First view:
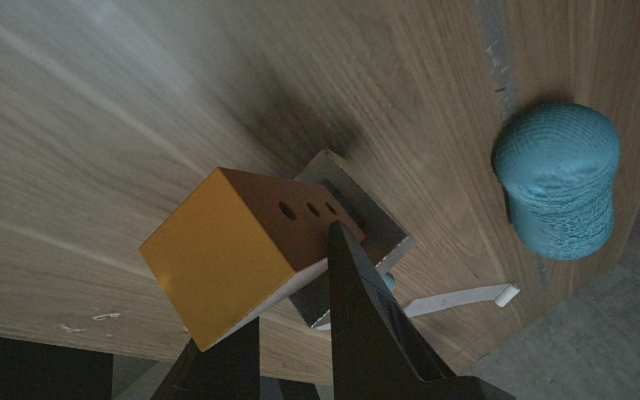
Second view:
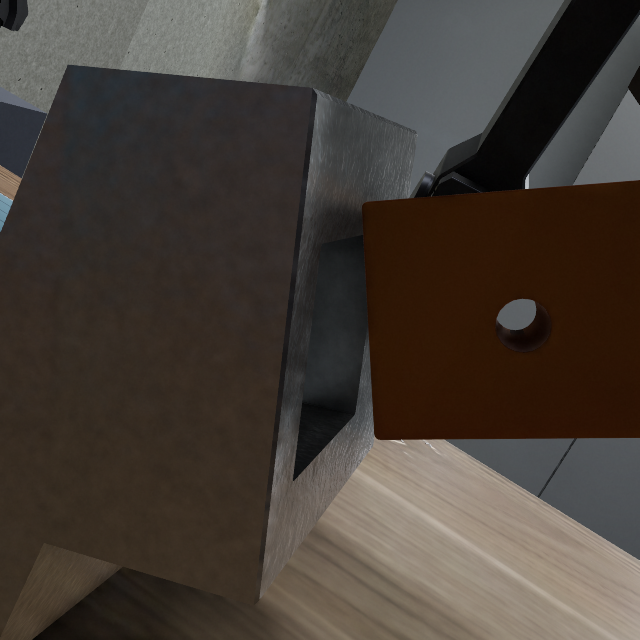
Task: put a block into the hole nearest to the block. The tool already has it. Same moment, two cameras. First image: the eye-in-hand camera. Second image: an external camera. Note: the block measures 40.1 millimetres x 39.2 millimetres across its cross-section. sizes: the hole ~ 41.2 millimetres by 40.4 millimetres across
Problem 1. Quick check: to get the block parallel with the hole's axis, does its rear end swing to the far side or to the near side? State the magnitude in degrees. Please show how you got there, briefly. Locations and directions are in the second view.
If it were straight, the block would be seen about 79° from end-on
It's seen about 82° from end-on
Its rear end leans 82 - 79 = 3° to the far side, so its leading end points to the near side
So: Near side, 3 degrees
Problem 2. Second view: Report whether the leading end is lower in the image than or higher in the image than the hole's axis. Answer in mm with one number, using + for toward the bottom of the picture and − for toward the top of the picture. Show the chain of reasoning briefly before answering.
Leading end at [384, 314], hole at [341, 343]
Gap along the axis ≈ 6.6 mm
Pushed straight in, it lands at [350, 308]
Its miss has a component of 36.1 px toward the top of the picture
Scale that way ≈ 5.27 px/mm
Offset = 36.1 / 5.27 = 6.9 mm
So: -6.9
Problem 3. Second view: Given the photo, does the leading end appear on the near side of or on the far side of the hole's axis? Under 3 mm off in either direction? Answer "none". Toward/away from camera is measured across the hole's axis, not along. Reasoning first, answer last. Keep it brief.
The second view: leading end at [384, 314], hole at [341, 343]
The first view: leading end at [320, 231], hole at [322, 221]
Let g be the gap along the axis, d the offset away from the second view's camera, and s the offset downward in the second view
s ≈ -6.9 mm
In the second view it looks 6.9 mm out along the axis: 0.97 g + 0.24 d + 0.01 s = 6.9
In the first view it looks 6.1 mm across the axis (down is positive): 0.8 d - 0.6 s = 6.1
Solving: g = 6.6 mm, d = 2.4 mm
So: none
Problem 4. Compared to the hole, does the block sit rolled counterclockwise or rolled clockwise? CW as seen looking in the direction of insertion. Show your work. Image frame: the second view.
Across its leading end, its midline runs from [378, 209] to [389, 416]
Matched to the hole, that would run from [377, 209] to [390, 414]
So it's rolled about 5° clockwise
So: Clockwise
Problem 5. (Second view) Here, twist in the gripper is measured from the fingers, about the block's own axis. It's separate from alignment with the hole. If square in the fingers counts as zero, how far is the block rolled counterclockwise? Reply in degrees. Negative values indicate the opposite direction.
15
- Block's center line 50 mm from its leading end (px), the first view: [285, 240]
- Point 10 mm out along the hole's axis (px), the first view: [316, 219]
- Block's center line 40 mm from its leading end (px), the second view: [607, 303]
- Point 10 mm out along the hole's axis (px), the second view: [392, 353]
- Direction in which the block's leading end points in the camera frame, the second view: [-0.97, 0.04, 0.22]
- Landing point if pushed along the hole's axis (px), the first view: [324, 233]
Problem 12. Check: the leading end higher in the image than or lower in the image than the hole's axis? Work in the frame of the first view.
Lower
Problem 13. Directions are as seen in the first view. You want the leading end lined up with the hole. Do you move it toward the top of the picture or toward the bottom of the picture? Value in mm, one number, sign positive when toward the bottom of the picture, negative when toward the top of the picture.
-6.2
